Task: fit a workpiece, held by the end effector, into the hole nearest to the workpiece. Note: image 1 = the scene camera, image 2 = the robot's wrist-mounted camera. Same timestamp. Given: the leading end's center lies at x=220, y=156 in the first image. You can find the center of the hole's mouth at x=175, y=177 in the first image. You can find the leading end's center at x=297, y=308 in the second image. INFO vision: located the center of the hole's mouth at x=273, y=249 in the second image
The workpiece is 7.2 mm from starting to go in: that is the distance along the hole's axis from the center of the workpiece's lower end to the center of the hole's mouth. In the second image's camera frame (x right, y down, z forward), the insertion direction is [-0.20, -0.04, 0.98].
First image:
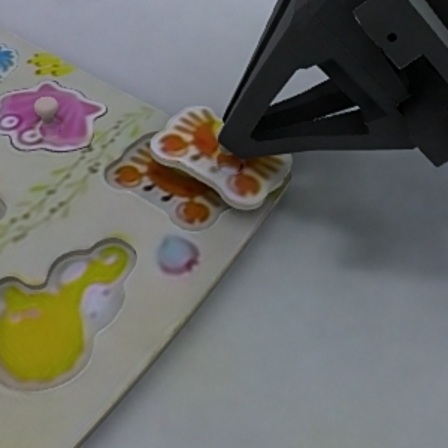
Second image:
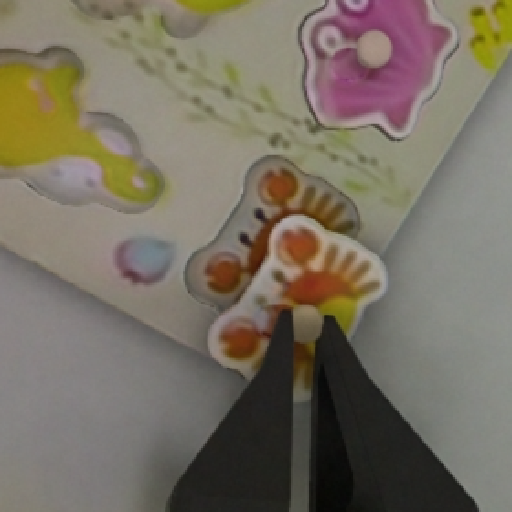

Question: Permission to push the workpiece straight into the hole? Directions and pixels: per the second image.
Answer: No. Swing the workpiece's rear end 2 deg right and 5 deg up in the image, pivoting on its leading end. Shift the workpiece 7.3 mm left and 19.4 mm up in the image. Then slide it straight in.
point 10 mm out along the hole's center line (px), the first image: x=176, y=160
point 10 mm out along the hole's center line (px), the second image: x=276, y=250
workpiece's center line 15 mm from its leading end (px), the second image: x=303, y=320
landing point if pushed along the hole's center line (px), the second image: x=294, y=304
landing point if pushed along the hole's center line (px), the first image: x=219, y=167
